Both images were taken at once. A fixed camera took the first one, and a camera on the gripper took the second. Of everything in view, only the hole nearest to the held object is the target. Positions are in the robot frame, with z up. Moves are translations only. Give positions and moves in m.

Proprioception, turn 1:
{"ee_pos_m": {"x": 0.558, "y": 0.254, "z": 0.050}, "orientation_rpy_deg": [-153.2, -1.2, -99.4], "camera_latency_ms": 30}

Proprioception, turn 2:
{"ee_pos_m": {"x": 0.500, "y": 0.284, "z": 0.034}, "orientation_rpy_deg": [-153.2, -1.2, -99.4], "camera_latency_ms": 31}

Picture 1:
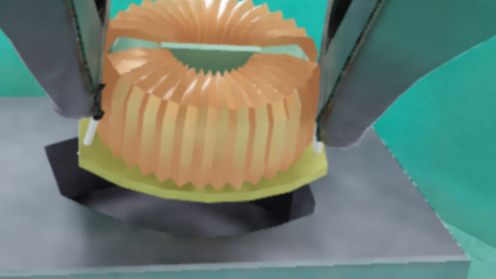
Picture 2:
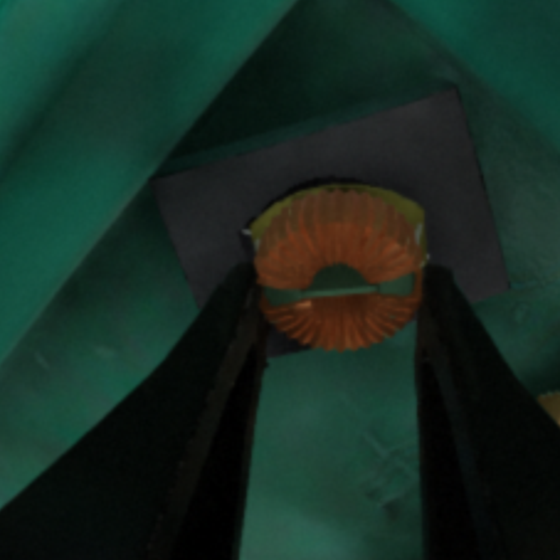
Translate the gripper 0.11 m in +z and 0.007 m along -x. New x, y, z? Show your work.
Now at {"x": 0.500, "y": 0.284, "z": 0.034}
Move by {"x": -0.007, "y": 0.000, "z": 0.110}
x: 0.500 - 0.007 = 0.493
y: 0.284 + 0.000 = 0.284
z: 0.034 + 0.110 = 0.144
Answer: {"x": 0.493, "y": 0.284, "z": 0.144}
